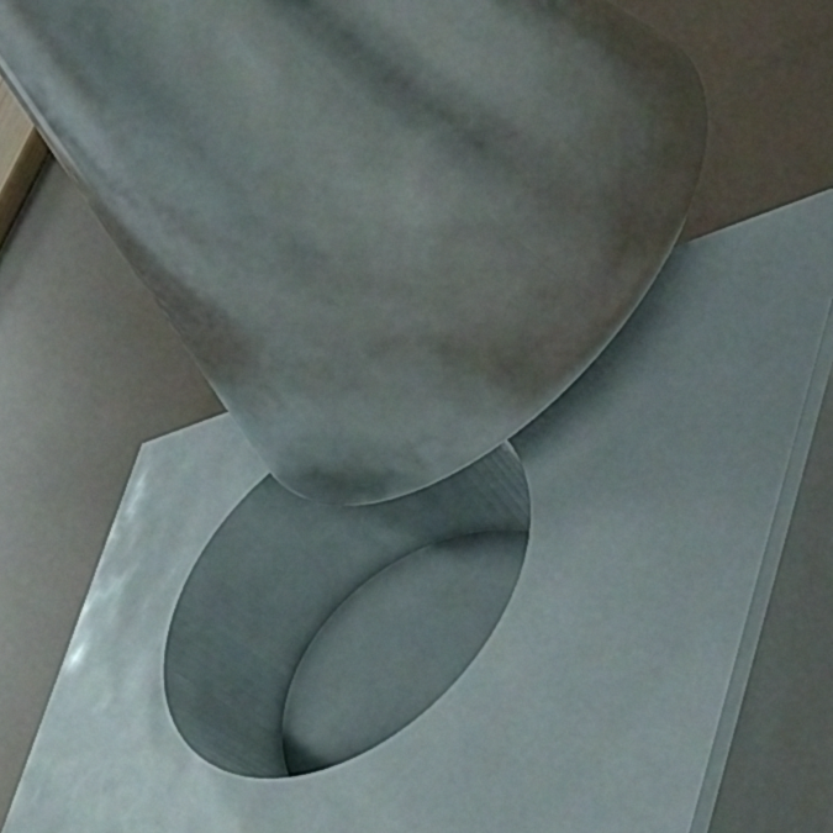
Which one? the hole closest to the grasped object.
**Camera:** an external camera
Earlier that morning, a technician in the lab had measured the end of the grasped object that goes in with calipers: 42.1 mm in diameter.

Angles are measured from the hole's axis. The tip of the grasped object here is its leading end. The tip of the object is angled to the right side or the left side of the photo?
It is angled to the right side.

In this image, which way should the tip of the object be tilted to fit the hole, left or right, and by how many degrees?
Left, 6 degrees

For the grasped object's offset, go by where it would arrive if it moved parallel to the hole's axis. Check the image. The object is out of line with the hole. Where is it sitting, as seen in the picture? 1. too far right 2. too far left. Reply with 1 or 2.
1

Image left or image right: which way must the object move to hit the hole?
Image left

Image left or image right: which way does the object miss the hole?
Image right

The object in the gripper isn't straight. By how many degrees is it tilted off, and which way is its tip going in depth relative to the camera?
3°, tip away from the camera

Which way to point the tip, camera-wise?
Toward the camera.

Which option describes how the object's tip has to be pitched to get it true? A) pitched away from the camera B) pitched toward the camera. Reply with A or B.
B

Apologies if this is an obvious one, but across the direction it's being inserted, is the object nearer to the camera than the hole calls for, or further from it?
further
